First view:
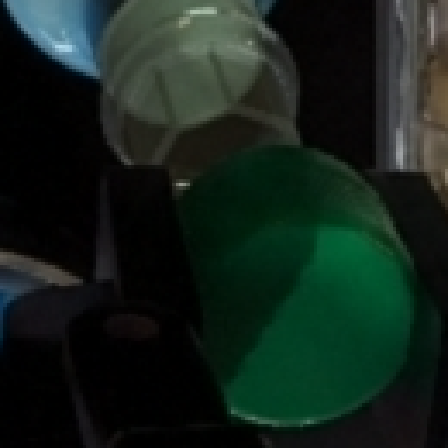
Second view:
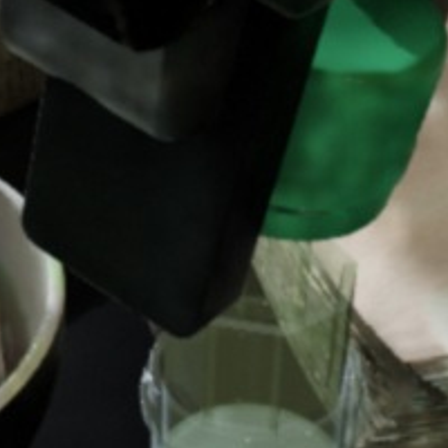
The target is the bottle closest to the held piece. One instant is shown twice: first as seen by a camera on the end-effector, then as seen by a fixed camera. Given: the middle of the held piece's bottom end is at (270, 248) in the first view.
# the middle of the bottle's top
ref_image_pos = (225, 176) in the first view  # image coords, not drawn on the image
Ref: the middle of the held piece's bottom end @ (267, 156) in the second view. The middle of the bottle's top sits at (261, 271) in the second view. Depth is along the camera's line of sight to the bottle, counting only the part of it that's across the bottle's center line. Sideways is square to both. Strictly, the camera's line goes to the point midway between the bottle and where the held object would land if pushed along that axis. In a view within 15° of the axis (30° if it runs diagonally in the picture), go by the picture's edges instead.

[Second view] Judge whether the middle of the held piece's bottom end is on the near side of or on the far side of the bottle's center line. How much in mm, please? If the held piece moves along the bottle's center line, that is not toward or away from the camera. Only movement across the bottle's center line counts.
2.2 mm to the near side

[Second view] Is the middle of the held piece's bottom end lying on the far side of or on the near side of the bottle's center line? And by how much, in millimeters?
2.2 mm to the near side

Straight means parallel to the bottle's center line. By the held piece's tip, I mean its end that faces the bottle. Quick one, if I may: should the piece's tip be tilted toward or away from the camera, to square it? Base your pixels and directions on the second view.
Toward

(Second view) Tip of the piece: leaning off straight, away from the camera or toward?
Away
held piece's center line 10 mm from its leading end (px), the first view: (285, 288)
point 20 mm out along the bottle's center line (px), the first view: (260, 276)
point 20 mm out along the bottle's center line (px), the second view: (271, 113)
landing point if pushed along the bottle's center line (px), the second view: (259, 284)
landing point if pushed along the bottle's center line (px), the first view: (242, 169)
